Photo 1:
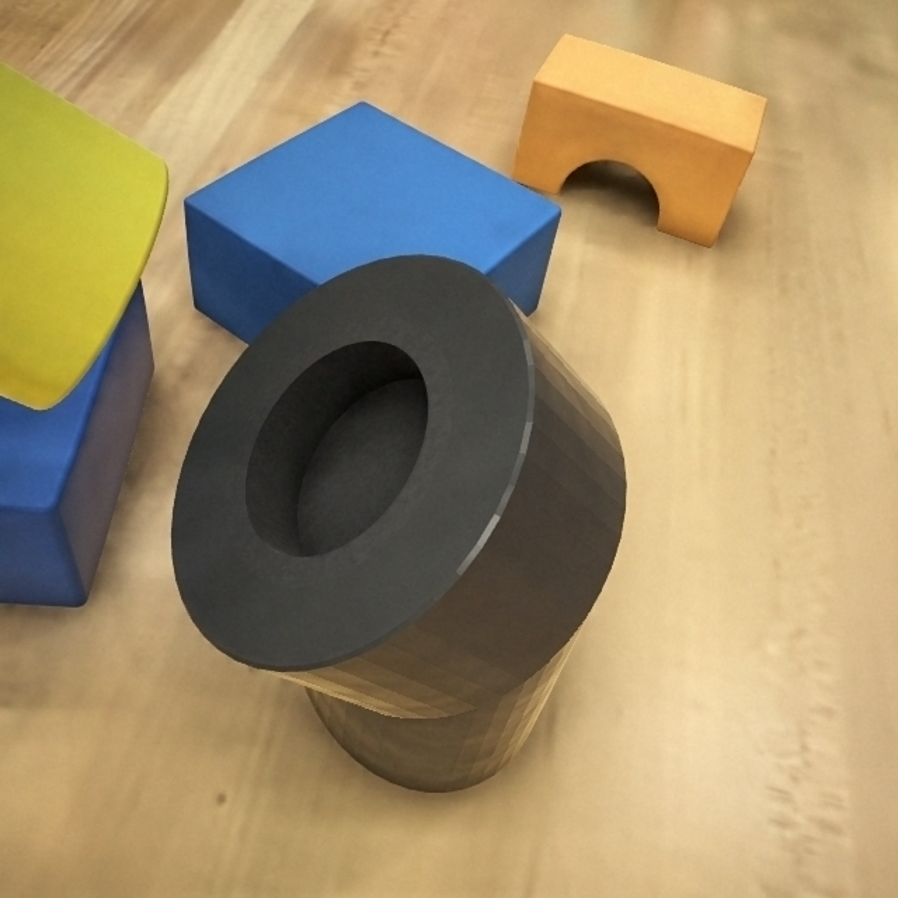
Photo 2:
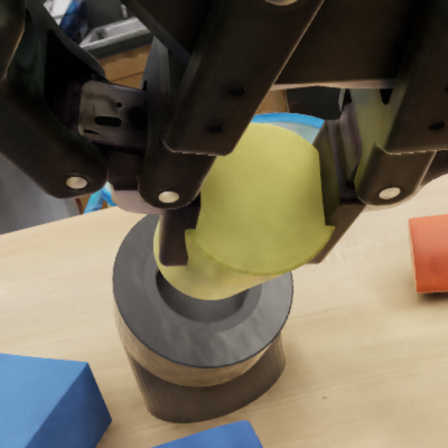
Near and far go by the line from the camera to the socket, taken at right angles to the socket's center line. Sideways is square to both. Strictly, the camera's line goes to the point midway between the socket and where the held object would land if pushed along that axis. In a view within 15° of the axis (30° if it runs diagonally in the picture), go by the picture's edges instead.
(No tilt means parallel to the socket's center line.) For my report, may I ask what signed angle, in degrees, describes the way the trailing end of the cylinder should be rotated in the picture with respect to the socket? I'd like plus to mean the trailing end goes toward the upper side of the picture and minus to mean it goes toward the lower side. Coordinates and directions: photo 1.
+8°
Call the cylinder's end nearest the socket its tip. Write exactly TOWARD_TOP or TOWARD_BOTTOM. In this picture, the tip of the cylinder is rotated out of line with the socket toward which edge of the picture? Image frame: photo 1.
TOWARD_TOP
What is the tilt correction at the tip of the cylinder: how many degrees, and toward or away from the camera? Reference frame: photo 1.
13° away from the camera
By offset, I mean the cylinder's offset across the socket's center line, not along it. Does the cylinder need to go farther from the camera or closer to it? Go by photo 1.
Closer to the camera, by 7 mm.
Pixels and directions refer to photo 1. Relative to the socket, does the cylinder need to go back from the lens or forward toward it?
Forward toward the lens, 7 mm.
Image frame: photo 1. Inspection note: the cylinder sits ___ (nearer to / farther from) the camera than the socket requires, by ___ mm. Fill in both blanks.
Farther from, 7 mm
